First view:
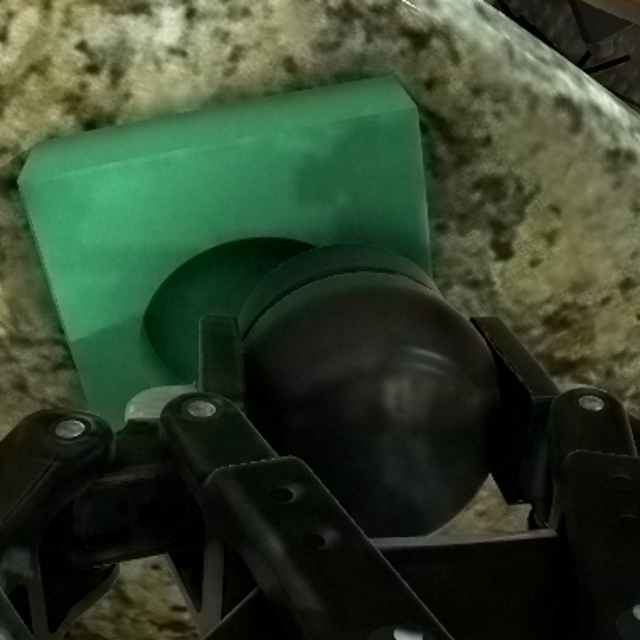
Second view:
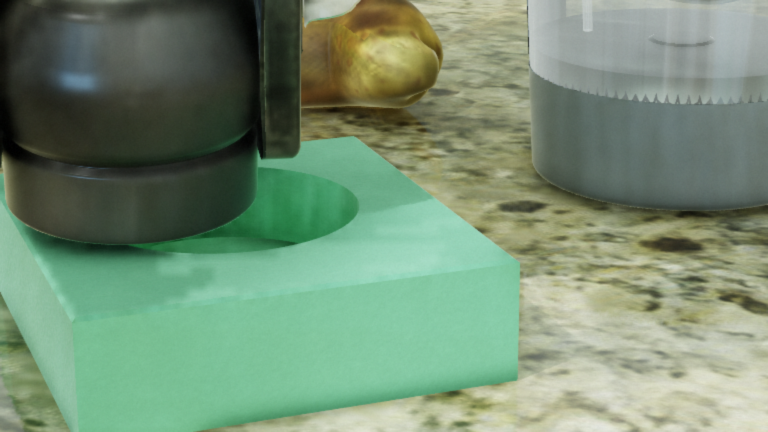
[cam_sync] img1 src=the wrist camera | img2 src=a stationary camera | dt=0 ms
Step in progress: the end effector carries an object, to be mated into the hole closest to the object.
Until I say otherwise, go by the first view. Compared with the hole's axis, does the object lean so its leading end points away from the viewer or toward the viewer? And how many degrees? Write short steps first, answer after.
If it were straight, the object would be seen about 35° from end-on
It's seen about 30° from end-on
Its tail end leans 35 - 30 = 5° toward the viewer, so its leading end points away from the viewer
Answer: 5° away
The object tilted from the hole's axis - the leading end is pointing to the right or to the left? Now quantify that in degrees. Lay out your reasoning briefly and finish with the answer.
Leading end at (342, 345)
30 mm back along its center line: (366, 424)
If it were straight, that would be at (365, 436)
The difference has a component of 2.8 px to the right
At about 5.44 px/mm, that's 2.8 / 5.44 = 0.5 mm
Its tail end leans asin(0.5 / 30) = 1° that way, so its leading end points to the left
Answer: 1° left
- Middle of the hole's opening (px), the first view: (262, 347)
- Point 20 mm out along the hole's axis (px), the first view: (268, 404)
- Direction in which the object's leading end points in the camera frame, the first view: [0.01, -0.39, 0.92]
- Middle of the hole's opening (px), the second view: (220, 206)
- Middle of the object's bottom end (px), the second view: (132, 194)
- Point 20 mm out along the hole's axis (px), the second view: (217, 106)
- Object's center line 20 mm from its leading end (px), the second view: (128, 94)
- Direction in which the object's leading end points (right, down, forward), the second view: [-0.01, 0.92, 0.40]
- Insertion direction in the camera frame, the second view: [0.00, 0.95, 0.32]
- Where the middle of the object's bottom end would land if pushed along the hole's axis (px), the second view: (133, 217)
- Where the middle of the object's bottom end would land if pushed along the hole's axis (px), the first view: (339, 334)
